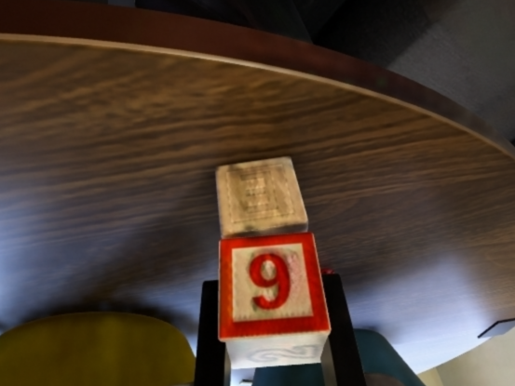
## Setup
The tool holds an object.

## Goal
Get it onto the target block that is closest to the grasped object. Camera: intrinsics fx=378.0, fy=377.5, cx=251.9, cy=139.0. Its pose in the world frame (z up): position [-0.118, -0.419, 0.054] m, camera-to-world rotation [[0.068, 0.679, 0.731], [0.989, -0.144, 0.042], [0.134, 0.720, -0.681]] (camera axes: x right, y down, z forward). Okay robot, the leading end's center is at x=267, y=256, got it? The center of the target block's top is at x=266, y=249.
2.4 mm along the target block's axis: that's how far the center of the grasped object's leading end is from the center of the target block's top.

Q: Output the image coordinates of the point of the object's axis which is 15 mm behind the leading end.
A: x=270, y=301
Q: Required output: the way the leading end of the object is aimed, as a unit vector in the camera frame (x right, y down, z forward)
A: [-0.05, -0.72, 0.70]
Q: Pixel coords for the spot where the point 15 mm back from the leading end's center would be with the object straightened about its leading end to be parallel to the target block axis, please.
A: x=275, y=301
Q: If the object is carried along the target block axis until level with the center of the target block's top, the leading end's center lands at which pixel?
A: x=266, y=250
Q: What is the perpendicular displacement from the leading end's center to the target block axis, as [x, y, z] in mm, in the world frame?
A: [-0.3, 0.1, 0.0]
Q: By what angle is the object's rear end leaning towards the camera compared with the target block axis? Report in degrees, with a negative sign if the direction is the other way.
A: +1
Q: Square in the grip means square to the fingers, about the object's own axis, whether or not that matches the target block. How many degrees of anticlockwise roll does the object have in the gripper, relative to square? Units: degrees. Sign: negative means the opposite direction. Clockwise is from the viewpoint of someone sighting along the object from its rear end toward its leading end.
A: +2
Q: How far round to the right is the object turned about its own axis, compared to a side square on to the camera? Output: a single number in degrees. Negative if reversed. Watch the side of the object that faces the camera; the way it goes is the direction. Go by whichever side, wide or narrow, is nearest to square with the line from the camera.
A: 0
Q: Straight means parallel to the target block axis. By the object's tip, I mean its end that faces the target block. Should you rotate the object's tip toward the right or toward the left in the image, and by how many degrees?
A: Toward the left, 5°
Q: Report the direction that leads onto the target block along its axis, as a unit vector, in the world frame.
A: [0.00, 0.00, -1.00]
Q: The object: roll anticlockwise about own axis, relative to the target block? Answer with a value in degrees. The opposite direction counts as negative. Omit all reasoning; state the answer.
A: 0
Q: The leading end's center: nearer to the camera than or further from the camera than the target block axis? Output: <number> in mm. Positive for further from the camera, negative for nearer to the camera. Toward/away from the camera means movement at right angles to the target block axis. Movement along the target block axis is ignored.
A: +0.3
